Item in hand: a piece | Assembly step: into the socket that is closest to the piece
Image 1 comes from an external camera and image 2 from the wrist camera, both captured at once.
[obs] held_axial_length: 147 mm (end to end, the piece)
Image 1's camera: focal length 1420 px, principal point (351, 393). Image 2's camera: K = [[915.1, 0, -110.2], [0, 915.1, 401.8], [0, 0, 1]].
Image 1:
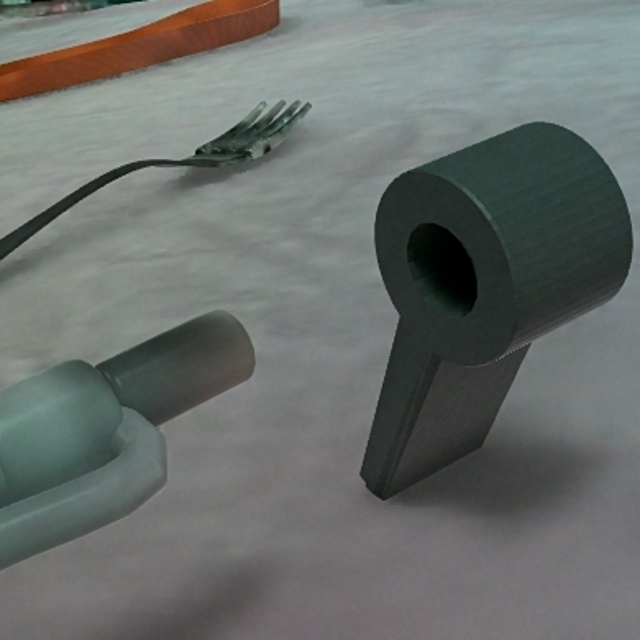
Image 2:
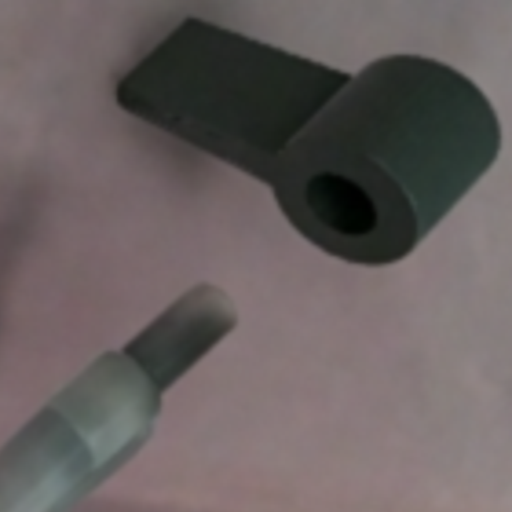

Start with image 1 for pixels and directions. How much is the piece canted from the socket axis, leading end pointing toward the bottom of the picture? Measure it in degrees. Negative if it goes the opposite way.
-3
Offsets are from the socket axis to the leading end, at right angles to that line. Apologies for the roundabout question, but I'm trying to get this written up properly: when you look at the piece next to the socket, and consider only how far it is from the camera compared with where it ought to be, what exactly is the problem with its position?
It's too far from the camera
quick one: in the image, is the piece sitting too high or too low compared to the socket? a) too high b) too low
a
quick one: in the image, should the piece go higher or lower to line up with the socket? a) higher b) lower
b
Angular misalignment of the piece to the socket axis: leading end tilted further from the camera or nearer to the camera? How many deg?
Nearer, 1°
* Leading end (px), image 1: (237, 340)
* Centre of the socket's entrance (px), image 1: (441, 270)
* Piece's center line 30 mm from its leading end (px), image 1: (46, 442)
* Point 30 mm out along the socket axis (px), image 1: (276, 346)
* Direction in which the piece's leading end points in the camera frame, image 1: [0.75, -0.44, 0.50]
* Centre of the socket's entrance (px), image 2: (339, 204)
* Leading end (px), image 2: (218, 300)
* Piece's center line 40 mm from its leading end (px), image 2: (58, 453)
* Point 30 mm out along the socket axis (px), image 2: (236, 312)
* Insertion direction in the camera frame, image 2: [0.71, -0.68, 0.17]
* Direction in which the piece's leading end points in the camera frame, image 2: [0.73, -0.67, 0.11]
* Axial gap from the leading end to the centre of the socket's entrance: 32.6 mm
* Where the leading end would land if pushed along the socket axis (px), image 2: (333, 182)
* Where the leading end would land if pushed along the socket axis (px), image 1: (416, 260)
